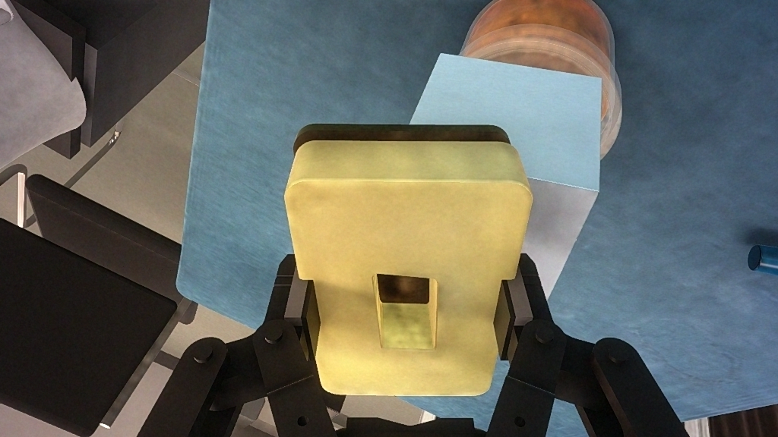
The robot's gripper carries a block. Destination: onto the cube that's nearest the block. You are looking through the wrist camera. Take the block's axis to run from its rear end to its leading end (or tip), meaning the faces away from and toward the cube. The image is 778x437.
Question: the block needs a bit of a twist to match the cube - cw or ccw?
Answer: cw
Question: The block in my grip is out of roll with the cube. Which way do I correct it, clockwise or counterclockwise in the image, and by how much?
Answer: Clockwise, by 2°.
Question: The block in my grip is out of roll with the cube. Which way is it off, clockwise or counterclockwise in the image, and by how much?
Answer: Counterclockwise, by 2°.
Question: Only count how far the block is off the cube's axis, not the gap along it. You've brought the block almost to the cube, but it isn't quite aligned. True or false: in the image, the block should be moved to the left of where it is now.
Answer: False
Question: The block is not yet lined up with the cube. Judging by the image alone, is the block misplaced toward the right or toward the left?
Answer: Toward the left
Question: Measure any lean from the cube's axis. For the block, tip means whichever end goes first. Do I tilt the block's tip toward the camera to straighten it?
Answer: Yes.
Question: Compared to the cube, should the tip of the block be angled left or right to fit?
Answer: Right.
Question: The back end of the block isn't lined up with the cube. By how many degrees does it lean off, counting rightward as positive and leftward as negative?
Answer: +15°
